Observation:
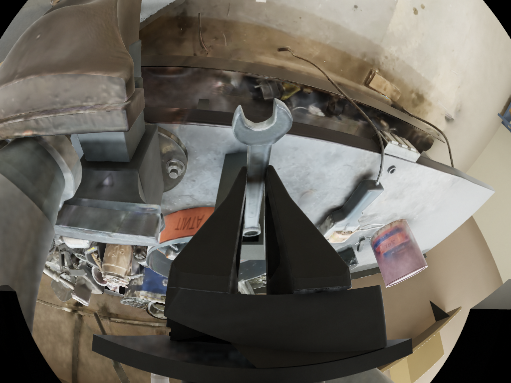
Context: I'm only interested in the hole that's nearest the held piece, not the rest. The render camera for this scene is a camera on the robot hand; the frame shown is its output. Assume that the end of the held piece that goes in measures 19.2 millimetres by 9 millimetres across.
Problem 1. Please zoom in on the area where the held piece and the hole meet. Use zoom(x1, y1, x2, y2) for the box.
zoom(200, 150, 300, 250)
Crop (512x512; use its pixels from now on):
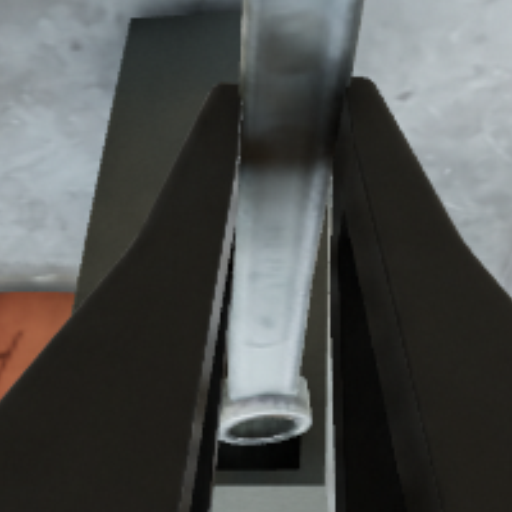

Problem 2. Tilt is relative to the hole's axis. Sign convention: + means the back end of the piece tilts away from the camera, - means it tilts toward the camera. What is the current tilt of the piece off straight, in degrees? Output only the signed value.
-12

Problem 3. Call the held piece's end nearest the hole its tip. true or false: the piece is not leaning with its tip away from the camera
false

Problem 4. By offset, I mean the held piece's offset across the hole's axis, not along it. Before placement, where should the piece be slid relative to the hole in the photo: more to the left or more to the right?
It should be slid more to the left.

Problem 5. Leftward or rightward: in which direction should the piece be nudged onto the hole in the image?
Leftward

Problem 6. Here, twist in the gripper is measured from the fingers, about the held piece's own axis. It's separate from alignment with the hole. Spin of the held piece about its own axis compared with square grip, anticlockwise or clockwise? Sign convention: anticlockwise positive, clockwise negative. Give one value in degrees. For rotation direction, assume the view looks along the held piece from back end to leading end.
8

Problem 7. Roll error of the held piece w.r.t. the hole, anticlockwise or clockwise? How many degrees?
9° anticlockwise

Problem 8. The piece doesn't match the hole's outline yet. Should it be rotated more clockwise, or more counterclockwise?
It should be rotated more clockwise.

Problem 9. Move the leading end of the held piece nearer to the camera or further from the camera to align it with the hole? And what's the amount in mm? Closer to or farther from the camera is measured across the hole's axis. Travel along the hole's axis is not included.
2.3 mm nearer

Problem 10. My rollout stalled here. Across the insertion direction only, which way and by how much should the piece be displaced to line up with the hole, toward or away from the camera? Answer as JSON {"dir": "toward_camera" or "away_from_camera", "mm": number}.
{"dir": "toward_camera", "mm": 2.3}

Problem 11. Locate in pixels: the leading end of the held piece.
[258, 424]

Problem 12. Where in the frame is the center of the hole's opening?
[249, 446]

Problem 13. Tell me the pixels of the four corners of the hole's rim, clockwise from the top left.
[200, 423], [301, 422], [300, 469], [196, 470]

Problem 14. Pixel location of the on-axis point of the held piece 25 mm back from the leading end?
[263, 380]

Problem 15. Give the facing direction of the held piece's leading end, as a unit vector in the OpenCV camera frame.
[-0.06, 0.50, 0.86]

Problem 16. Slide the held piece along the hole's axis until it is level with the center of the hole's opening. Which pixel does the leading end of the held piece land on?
[260, 433]
